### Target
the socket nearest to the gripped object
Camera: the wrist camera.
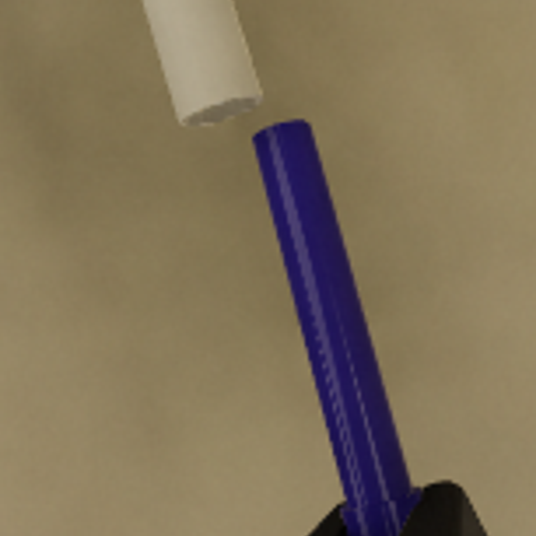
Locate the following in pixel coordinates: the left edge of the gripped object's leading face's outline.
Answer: (252, 140)

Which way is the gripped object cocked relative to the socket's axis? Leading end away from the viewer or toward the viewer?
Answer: away

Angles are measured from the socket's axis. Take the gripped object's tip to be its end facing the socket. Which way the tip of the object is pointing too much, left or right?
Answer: It points too much to the right.

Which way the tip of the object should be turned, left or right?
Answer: It should be turned to the left.

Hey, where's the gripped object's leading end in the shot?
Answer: (281, 132)

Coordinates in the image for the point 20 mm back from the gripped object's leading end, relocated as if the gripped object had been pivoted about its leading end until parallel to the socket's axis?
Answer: (344, 326)

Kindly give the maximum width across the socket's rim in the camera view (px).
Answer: 73

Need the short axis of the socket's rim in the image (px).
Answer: 16

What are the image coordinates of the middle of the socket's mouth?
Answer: (221, 111)

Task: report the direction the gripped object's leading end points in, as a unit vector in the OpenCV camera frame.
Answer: [-0.25, -0.95, 0.19]

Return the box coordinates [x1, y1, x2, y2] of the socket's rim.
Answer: [186, 98, 256, 124]

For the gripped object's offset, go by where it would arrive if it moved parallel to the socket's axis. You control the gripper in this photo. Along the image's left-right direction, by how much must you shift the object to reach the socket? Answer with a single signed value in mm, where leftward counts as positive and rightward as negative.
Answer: +4.8 mm

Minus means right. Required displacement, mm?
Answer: 4.8 mm

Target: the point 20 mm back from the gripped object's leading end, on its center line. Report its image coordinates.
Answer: (334, 329)

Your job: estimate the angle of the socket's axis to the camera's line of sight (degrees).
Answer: 78

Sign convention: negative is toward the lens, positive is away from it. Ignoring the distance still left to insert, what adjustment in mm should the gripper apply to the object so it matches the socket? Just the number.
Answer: -4.8

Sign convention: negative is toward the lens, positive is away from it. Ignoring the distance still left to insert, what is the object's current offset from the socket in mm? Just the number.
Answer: 4.8

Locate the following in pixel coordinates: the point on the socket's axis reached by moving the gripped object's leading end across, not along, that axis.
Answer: (230, 139)

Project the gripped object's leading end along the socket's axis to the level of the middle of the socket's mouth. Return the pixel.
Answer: (273, 106)
